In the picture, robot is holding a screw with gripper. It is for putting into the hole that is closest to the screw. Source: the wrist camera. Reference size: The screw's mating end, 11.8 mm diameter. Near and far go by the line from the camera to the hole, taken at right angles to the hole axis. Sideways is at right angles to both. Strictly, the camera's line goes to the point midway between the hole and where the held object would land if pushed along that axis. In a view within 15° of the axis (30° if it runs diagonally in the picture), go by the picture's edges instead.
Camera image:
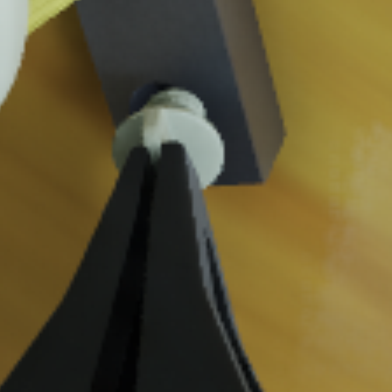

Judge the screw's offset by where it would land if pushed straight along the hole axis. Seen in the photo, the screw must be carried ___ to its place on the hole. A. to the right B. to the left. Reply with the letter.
B

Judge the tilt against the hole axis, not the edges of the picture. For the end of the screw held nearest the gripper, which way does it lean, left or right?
right

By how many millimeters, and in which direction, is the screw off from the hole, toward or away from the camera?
4 mm toward the camera

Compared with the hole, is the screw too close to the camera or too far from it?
Too close

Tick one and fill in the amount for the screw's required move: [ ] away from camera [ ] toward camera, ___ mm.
Away from camera, 4 mm
